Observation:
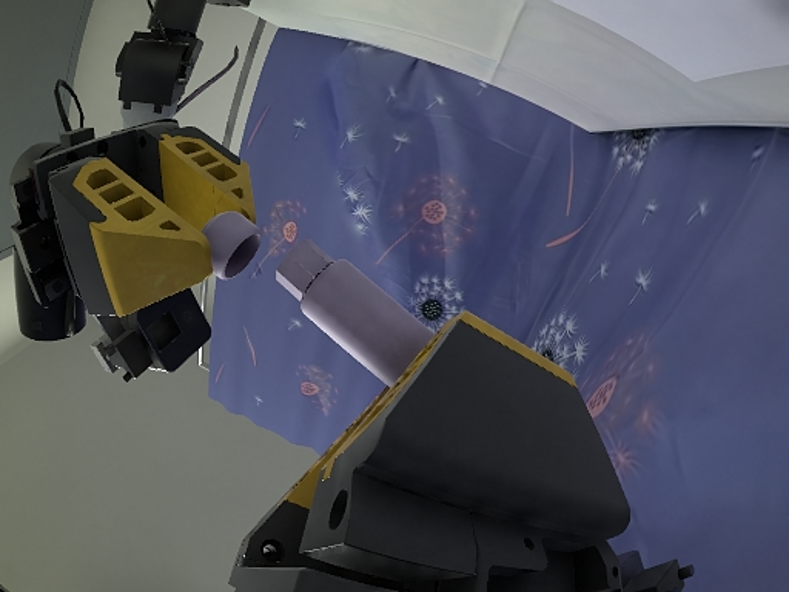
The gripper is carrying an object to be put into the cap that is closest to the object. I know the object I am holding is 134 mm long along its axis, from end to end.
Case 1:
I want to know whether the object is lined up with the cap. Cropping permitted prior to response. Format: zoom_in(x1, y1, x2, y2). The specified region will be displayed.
zoom_in(190, 150, 440, 400)
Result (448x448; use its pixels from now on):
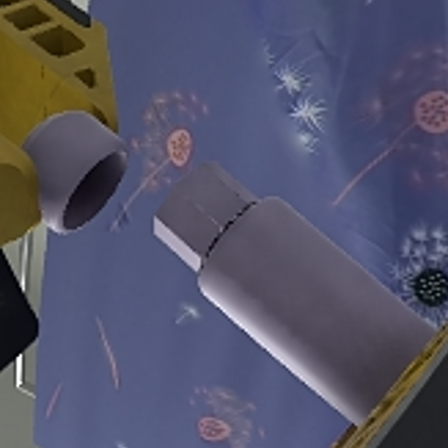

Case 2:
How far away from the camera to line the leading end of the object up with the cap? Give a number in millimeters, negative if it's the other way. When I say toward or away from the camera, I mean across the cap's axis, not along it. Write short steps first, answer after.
Leading end at (185, 197), cap at (95, 190)
Gap along the axis ≈ 15.9 mm
Pushed straight in, it lands at (121, 147)
Its miss has a component of 5.4 px toward the camera
Scale that way ≈ 1.9 px/mm
Offset = 5.4 / 1.9 = 2.8 mm
Final answer: 2.8

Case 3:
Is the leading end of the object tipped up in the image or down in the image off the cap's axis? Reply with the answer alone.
Up

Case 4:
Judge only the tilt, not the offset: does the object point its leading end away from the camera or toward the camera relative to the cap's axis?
Away
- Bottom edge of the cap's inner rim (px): (66, 230)
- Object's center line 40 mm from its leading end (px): (354, 344)
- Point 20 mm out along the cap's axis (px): (174, 254)
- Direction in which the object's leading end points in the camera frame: [-0.77, -0.64, 0.06]
